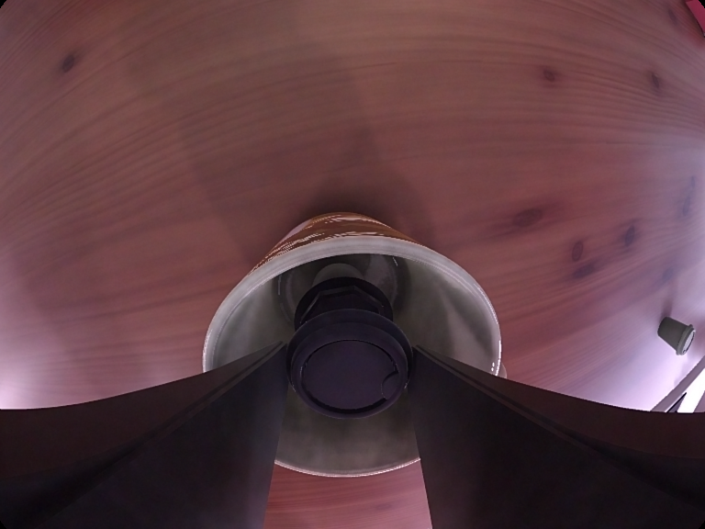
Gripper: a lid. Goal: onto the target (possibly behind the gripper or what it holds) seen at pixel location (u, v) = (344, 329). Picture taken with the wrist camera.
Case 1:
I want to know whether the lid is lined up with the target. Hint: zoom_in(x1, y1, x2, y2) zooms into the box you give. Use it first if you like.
zoom_in(250, 290, 440, 480)
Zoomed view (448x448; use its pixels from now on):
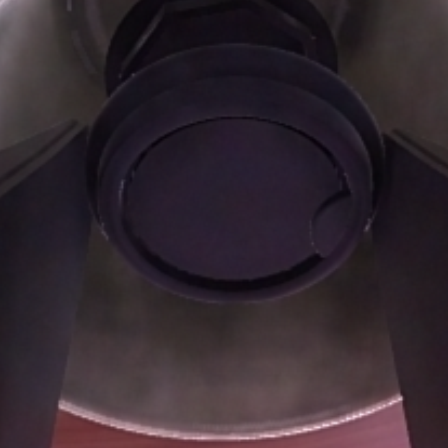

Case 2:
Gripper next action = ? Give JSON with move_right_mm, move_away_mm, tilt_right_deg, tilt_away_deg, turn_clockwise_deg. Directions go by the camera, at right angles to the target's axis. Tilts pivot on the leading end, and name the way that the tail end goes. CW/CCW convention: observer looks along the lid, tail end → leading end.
{"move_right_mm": 0.1, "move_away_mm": 0.4, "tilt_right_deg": 4, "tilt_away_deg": 0, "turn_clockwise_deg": 0}
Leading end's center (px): [234, 175]
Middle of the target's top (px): [223, 92]
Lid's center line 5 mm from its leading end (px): [235, 202]
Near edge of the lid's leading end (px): [215, 43]
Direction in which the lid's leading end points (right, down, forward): [-0.03, -0.31, 0.95]
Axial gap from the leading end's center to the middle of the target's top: 20.8 mm
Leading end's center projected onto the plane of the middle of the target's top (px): [222, 90]
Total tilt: 3.9°
